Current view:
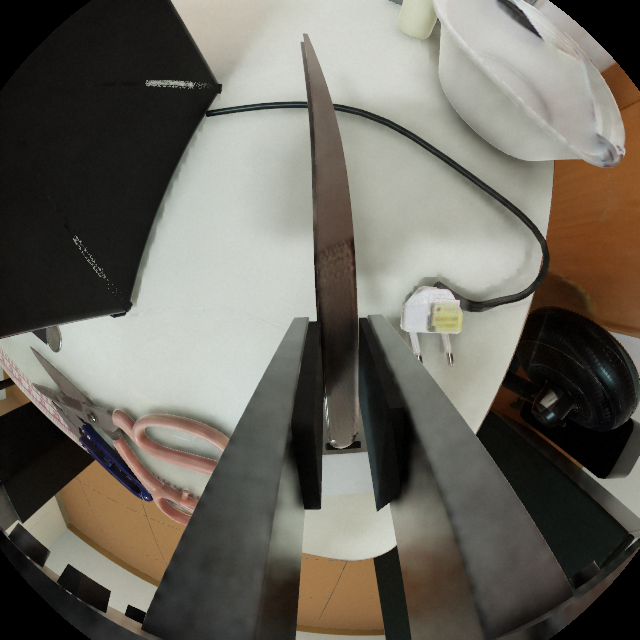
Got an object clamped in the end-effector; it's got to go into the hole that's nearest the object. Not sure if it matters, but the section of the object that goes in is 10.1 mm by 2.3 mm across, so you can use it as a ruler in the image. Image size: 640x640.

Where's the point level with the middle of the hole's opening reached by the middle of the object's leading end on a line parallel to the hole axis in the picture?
[343, 454]
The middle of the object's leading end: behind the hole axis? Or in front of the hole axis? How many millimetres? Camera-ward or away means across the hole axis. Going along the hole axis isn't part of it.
5.4 mm in front
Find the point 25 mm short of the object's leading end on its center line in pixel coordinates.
[339, 374]
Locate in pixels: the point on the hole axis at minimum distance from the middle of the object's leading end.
[343, 438]
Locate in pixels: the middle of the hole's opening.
[343, 445]
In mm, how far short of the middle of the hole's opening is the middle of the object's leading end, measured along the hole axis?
2.8 mm
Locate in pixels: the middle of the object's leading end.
[343, 447]
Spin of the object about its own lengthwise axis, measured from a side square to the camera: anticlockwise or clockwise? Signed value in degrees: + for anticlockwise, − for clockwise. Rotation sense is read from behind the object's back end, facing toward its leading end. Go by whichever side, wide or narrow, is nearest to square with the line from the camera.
+19
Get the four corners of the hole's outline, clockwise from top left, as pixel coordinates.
[325, 442], [360, 440], [362, 447], [325, 450]
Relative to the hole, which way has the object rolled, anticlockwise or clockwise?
anticlockwise
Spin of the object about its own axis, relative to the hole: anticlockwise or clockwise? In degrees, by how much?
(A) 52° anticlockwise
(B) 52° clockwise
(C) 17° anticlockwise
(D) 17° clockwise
C
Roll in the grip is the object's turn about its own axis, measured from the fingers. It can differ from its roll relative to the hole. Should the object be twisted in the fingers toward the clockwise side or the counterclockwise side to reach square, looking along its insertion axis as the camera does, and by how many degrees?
the clockwise side, 18 degrees
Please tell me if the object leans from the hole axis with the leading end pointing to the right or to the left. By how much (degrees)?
1° right
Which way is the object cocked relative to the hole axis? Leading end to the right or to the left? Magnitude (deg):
1° right
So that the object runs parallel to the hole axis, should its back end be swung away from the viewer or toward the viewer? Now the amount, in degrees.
1° toward
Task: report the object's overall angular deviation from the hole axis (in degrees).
1
